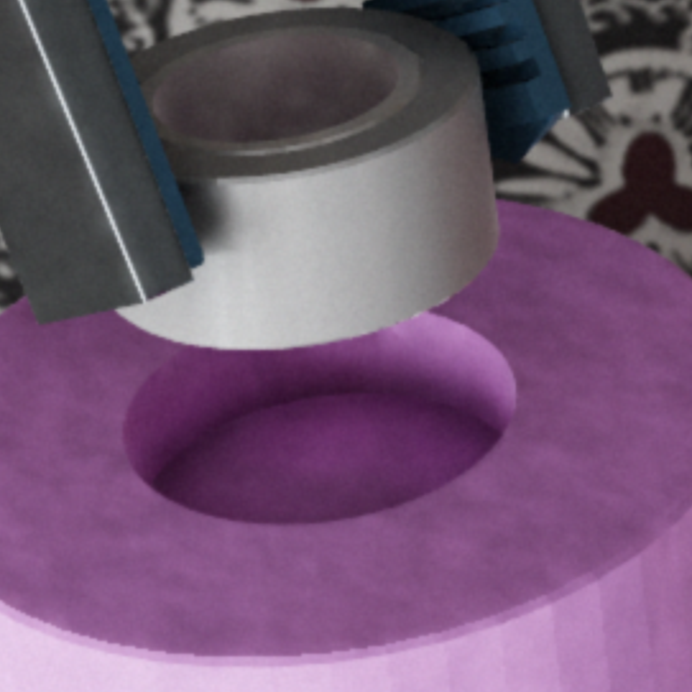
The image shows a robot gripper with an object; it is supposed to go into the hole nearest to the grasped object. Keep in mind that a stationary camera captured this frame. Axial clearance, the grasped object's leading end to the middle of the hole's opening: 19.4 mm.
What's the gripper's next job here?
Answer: Tilt the object's tail end 6° toward the camera, pivoting on its leading end. Move the object 1.8 mm away from the camera. Then guide it straight in.
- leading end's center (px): (300, 258)
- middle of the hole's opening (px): (318, 411)
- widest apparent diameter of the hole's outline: 396 px
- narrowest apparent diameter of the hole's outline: 215 px
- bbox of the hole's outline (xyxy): [122, 303, 515, 524]
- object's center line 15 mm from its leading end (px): (281, 122)
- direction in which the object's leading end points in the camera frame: [0.17, 0.86, 0.48]
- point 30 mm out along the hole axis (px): (281, 159)
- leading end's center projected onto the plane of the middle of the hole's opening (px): (323, 420)
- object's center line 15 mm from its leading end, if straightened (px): (282, 129)
